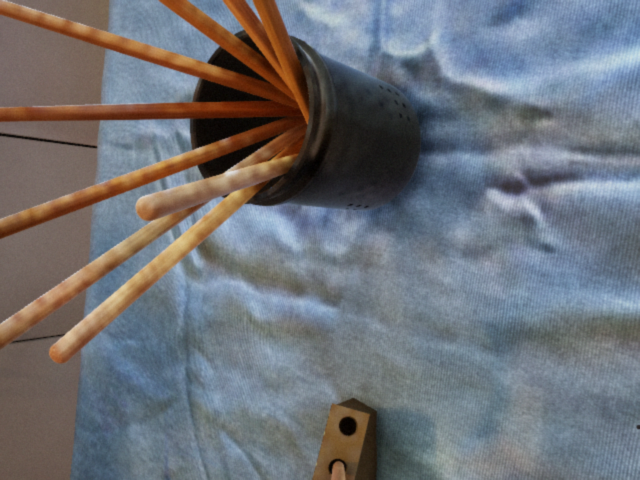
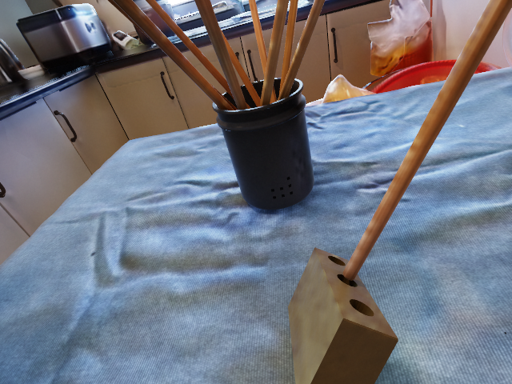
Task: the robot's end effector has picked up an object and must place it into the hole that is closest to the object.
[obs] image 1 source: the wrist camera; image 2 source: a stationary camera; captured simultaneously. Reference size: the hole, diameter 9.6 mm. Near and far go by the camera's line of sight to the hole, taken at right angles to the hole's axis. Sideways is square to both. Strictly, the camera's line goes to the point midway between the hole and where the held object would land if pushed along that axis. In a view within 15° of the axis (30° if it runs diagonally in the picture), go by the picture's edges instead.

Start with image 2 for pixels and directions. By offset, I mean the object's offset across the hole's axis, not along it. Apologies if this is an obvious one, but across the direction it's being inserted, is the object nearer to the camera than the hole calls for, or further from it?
further
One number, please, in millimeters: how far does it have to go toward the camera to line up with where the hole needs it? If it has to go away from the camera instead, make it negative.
+1 mm
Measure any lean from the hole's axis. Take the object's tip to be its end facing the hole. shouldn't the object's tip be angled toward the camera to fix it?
yes
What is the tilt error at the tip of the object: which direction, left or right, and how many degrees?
Left, 3°
